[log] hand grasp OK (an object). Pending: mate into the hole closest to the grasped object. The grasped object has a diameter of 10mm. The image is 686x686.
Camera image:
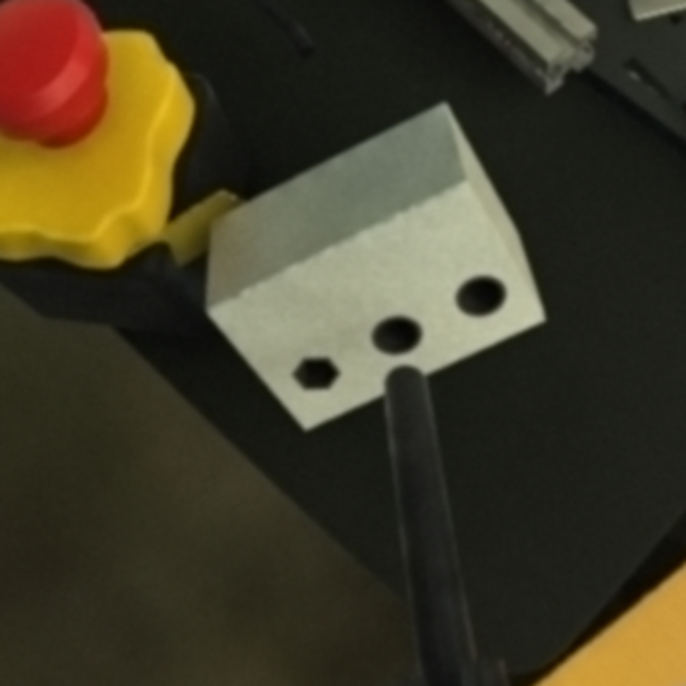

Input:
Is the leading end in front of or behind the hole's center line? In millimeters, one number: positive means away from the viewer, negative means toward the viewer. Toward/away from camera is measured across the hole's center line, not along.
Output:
-3.8

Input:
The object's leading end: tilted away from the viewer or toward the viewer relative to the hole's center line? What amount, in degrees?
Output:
Away, 6.9 degrees

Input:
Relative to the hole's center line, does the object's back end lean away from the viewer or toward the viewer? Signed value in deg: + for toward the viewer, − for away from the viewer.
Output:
6.9

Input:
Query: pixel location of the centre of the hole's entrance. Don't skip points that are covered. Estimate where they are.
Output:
[397, 335]

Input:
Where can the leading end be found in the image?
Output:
[404, 377]

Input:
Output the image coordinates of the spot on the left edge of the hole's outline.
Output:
[375, 339]

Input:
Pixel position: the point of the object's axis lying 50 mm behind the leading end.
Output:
[425, 522]

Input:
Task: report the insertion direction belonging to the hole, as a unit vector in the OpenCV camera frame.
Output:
[-0.18, -0.66, 0.73]

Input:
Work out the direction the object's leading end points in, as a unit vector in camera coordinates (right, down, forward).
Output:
[-0.16, -0.57, 0.81]

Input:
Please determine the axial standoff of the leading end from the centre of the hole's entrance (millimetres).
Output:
19.9 mm

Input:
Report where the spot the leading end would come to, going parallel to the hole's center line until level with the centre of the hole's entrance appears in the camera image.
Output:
[395, 324]

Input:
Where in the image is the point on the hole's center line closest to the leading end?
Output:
[405, 389]
